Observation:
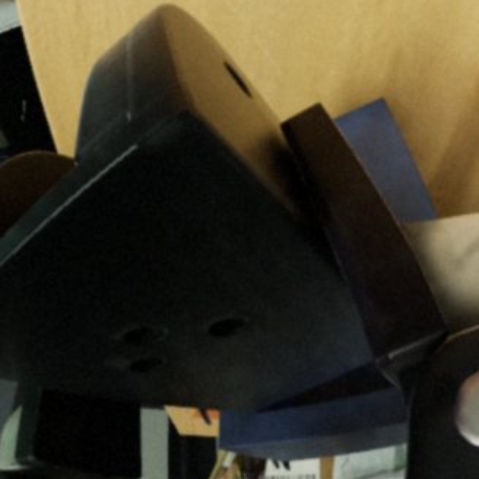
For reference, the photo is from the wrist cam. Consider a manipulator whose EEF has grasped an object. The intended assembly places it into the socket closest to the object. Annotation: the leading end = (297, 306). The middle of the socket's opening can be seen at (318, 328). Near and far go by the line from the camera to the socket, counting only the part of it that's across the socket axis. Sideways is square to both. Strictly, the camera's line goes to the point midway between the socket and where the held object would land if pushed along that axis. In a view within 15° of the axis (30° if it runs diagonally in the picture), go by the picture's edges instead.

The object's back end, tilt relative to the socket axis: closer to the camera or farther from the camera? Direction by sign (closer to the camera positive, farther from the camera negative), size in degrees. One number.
8.8
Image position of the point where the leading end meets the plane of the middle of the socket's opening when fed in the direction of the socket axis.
(331, 338)
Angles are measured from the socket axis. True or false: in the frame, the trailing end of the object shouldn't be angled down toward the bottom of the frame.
True
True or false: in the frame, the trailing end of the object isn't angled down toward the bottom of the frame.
False
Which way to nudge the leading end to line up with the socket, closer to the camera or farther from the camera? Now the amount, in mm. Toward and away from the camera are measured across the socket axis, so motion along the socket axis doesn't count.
6.2 mm farther
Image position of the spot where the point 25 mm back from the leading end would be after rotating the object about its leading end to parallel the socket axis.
(247, 260)
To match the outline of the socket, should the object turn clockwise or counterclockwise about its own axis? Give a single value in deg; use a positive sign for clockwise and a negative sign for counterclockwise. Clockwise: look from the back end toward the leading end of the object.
11.3
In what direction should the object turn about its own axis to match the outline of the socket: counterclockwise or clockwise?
clockwise
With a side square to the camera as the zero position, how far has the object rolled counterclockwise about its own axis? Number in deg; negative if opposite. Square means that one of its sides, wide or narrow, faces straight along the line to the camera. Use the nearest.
-32.8
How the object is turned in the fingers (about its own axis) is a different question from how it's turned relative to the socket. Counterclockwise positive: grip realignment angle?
-2.5°
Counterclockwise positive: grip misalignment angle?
+2.5°
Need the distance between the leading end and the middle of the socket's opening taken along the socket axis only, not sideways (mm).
25.1
